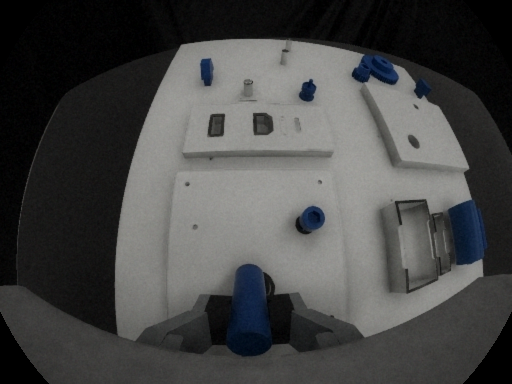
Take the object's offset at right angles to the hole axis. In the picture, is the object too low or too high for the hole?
It's too high in the picture.

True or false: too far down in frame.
False

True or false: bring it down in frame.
True

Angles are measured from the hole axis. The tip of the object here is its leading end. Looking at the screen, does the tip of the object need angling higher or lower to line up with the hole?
Lower

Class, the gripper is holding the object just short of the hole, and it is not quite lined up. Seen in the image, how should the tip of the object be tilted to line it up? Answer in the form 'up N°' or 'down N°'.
down 28°

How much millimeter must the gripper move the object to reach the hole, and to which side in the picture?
4 mm to the right

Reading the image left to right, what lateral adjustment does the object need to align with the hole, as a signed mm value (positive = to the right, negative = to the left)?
+4 mm

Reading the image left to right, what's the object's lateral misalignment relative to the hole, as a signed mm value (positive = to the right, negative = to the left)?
-4 mm
